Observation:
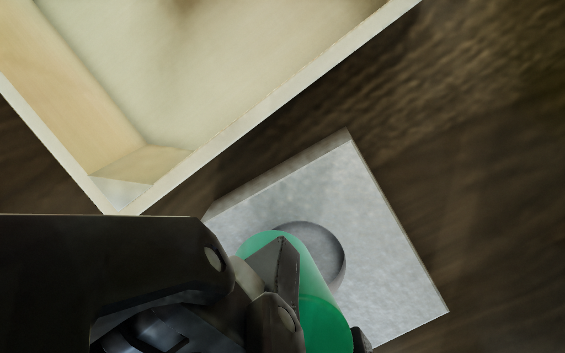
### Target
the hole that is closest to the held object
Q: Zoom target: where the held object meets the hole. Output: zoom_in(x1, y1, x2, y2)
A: zoom_in(110, 73, 390, 353)
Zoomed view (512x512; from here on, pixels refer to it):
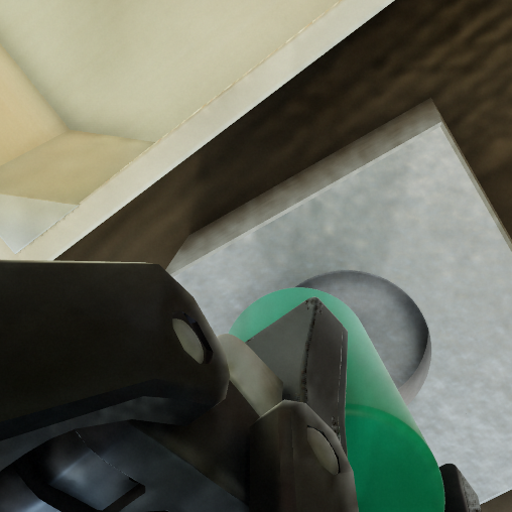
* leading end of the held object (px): [295, 358]
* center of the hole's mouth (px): [347, 351]
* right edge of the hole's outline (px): [431, 362]
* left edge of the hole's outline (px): [262, 340]
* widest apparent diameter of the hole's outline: 168 px
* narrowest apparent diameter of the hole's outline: 157 px
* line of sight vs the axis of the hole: 23 degrees
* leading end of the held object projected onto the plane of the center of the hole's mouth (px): [299, 340]
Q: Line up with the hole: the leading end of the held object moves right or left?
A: right
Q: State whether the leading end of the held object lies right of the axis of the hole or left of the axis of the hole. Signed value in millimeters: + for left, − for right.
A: 9.8
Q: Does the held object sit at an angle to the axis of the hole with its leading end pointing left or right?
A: left
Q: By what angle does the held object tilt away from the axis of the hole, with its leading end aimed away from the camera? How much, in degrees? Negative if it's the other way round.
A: 6
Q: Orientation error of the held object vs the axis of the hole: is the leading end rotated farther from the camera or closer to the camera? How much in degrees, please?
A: farther, 6 degrees
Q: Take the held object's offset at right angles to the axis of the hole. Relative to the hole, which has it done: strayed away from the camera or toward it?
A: toward
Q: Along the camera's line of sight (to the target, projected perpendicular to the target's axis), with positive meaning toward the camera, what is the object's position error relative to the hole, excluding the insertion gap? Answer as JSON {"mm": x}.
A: {"mm": 1.0}
